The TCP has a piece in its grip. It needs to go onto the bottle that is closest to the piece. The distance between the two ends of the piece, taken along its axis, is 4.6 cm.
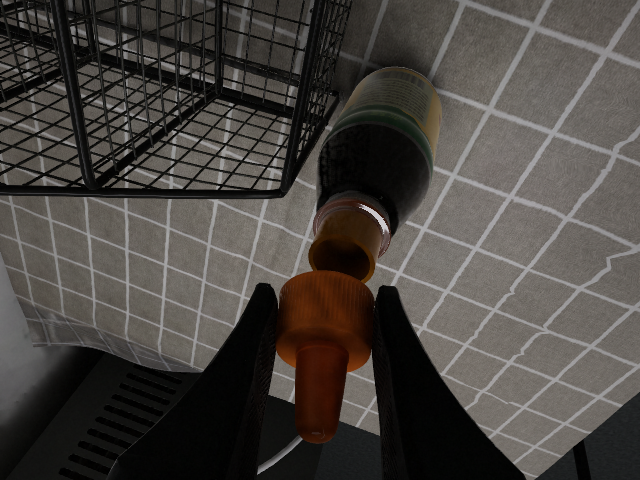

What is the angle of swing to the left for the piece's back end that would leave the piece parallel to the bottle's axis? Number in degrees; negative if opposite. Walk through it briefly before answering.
Leading end at (326, 300)
30 mm back along its center line: (319, 384)
If it were straight, that would be at (301, 373)
The difference has a component of 21.2 px to the right
At about 3.51 px/mm, that's 21.2 / 3.51 = 6.0 mm
Its back end leans asin(6.0 / 30) = 12° that way, so its leading end points to the left
So: +12
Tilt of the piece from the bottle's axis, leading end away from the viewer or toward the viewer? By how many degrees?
6° toward
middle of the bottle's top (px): (340, 262)
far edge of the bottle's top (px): (332, 285)
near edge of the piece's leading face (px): (338, 270)
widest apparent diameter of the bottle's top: 68 px
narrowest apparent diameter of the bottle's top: 51 px
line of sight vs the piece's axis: 54°
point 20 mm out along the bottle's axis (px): (327, 299)
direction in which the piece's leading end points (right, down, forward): [0.08, -0.72, 0.69]
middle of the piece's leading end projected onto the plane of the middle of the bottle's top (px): (340, 262)
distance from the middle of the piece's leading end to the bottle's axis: 0.3 mm
